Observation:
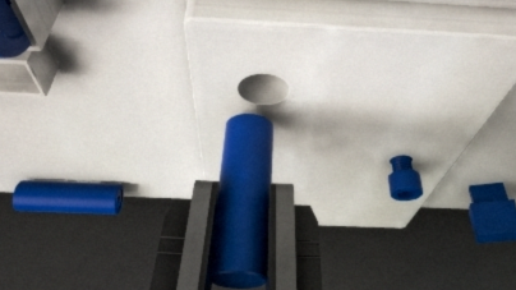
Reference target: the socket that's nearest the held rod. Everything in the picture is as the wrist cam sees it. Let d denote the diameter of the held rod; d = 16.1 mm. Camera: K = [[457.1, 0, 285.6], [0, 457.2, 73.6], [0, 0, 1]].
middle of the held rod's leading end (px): (249, 125)
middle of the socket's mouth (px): (263, 90)
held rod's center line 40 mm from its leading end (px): (240, 246)
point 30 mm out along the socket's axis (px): (260, 173)
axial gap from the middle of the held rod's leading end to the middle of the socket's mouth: 7.6 mm
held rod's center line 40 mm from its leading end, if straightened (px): (242, 246)
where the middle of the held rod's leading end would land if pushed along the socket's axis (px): (251, 107)
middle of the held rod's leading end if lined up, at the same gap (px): (262, 109)
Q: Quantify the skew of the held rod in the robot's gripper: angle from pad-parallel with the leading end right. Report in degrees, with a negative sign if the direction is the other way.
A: +1
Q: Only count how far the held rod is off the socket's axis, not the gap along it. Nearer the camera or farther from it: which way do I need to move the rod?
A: Nearer the camera.
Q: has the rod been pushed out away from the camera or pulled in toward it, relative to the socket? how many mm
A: pushed out away from the camera, 10.3 mm
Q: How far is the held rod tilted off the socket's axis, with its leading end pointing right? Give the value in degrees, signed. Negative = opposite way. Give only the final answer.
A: +1
